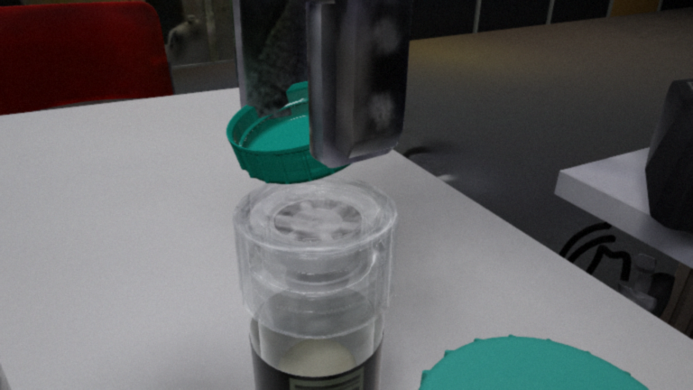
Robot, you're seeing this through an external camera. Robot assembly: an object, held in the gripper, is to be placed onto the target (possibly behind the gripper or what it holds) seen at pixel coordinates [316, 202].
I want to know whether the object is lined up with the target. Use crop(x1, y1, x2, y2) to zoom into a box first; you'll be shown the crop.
crop(140, 40, 410, 310)
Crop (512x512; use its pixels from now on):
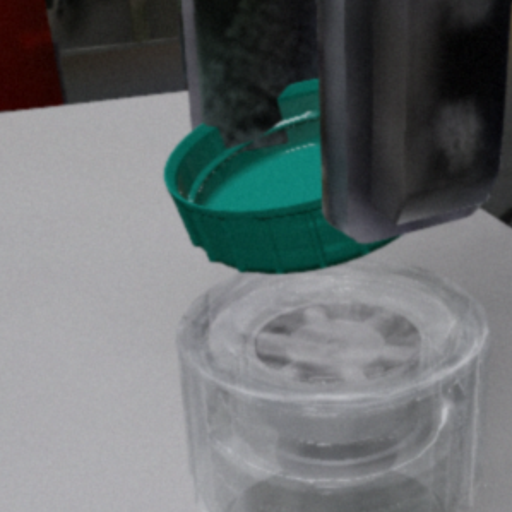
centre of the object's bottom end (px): [320, 204]
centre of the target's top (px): [334, 308]
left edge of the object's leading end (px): [194, 231]
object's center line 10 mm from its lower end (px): [303, 146]
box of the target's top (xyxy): [208, 255, 460, 376]
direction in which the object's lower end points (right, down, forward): [0.20, 0.79, 0.58]
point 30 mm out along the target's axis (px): [331, 112]
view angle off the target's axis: 62°
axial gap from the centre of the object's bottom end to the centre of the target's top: 0.013 m
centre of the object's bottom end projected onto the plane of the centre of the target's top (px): [322, 281]
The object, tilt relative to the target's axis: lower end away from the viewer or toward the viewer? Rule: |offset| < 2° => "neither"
away
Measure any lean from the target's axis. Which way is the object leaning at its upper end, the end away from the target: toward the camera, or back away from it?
Toward the camera
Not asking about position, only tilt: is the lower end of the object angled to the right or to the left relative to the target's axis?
right
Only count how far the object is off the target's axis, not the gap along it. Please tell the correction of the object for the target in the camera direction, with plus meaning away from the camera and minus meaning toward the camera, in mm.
-9 mm
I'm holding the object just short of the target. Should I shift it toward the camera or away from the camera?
I should shift it toward the camera.
